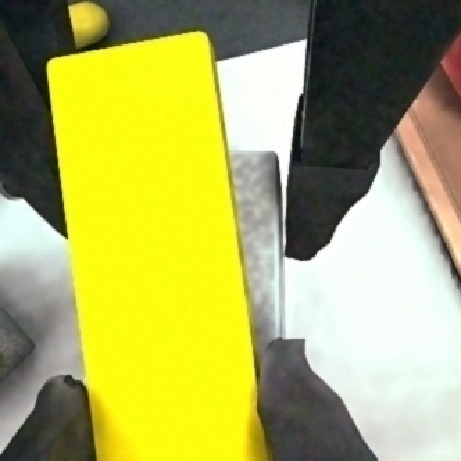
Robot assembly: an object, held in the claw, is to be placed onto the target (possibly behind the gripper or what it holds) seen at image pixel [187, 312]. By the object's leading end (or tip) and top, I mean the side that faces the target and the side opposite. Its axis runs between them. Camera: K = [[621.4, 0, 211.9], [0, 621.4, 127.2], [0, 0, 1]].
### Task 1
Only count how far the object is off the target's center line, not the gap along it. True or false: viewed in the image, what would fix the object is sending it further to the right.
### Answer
False
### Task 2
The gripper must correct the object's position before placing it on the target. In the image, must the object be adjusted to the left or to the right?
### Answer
To the left
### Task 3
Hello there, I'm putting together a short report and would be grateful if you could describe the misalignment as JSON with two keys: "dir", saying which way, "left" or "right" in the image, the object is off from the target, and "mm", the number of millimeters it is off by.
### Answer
{"dir": "right", "mm": 0.9}
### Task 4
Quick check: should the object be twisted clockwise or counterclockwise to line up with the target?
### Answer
clockwise
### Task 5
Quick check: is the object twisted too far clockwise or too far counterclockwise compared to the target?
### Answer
counterclockwise
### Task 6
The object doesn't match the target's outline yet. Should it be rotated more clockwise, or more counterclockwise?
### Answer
It should be rotated more clockwise.
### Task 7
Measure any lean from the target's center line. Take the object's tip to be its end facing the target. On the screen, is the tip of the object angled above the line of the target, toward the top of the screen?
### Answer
Yes
